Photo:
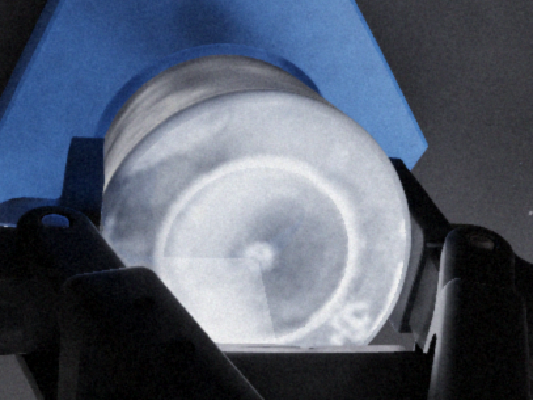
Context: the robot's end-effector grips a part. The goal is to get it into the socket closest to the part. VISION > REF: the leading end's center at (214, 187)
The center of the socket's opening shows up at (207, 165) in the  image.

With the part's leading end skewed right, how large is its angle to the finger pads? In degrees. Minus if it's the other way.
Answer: +0.5
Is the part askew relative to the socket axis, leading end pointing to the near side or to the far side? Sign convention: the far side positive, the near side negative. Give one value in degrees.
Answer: +17.5
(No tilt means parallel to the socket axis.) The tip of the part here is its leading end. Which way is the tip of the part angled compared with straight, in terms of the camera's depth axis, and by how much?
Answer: Away from the camera, 17.5°
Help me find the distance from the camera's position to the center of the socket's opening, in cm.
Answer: 19.6 cm
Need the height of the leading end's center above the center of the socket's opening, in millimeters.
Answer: 9.9 mm
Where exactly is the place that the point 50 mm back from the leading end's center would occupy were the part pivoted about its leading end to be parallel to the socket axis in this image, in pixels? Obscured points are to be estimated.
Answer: (250, 338)
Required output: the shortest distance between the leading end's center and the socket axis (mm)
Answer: 0.4 mm
